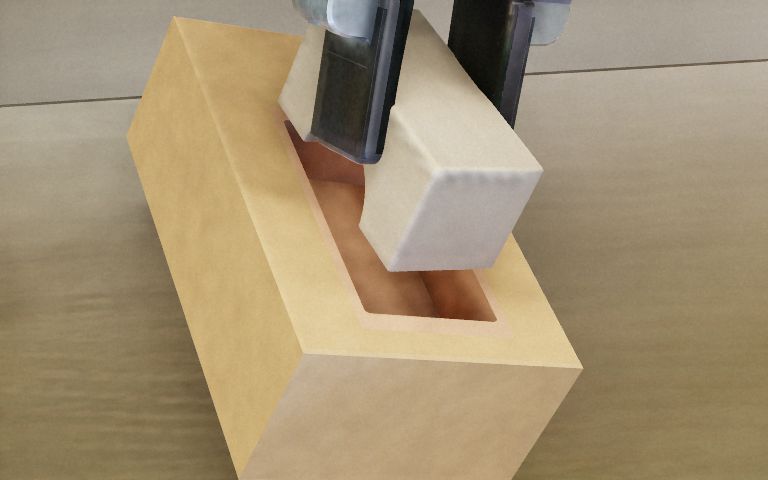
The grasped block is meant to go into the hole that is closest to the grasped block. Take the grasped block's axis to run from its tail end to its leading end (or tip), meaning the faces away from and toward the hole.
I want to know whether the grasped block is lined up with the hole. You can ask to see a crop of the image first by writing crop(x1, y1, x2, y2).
crop(200, 20, 590, 410)
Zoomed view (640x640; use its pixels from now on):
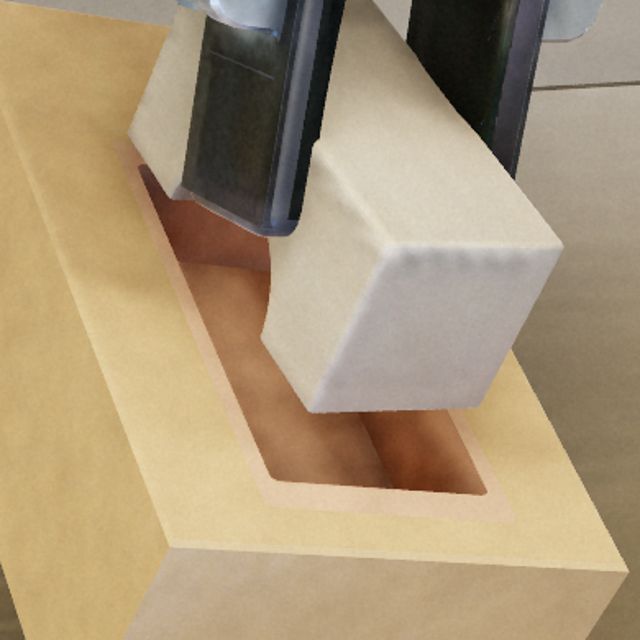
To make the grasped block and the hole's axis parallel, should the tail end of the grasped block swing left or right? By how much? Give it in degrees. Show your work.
Leading end at (297, 268)
20 mm back along its center line: (350, 156)
If it were straight, that would be at (353, 159)
The difference has a component of 4.3 px left
At about 7.3 px/mm, that's 4.3 / 7.3 = 0.6 mm
Its tail end leans asin(0.6 / 20) = 2° that way, so its leading end points right
So: 2° right
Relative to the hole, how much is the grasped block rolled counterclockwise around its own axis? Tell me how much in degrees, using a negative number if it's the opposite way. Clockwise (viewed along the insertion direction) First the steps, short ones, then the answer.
Across its leading end, its midline runs from (210, 268) to (381, 269)
Matched to the hole, that would run from (205, 259) to (386, 277)
So it's rolled about 8° counterclockwise
So: 8
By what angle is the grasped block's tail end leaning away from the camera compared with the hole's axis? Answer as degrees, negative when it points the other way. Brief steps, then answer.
Leading end at (297, 268)
20 mm back along its center line: (350, 156)
If it were straight, that would be at (353, 159)
The difference has a component of 1.6 px farther from the camera
At about 3.7 px/mm, that's 1.6 / 3.7 = 0.4 mm
Its tail end leans asin(0.4 / 20) = 1° that way, so its leading end points closer to the camera
So: 1
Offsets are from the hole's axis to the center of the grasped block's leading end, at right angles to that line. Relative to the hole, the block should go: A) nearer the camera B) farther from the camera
A
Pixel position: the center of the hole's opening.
(306, 323)
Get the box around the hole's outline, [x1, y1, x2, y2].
[135, 162, 490, 496]
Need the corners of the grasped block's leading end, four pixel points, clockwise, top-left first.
(122, 134), (289, 139), (481, 410), (306, 416)
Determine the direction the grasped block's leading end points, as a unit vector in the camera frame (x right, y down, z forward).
[-0.36, 0.75, 0.55]
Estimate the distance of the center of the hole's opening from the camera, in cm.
40.3 cm
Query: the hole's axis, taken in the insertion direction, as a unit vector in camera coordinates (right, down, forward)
[-0.38, 0.73, 0.57]
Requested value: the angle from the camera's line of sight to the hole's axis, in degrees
56
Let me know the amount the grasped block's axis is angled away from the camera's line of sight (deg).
58
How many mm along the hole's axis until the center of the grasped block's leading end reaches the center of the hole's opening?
6.2 mm
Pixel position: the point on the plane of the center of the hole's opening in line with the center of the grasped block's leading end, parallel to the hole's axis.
(280, 301)
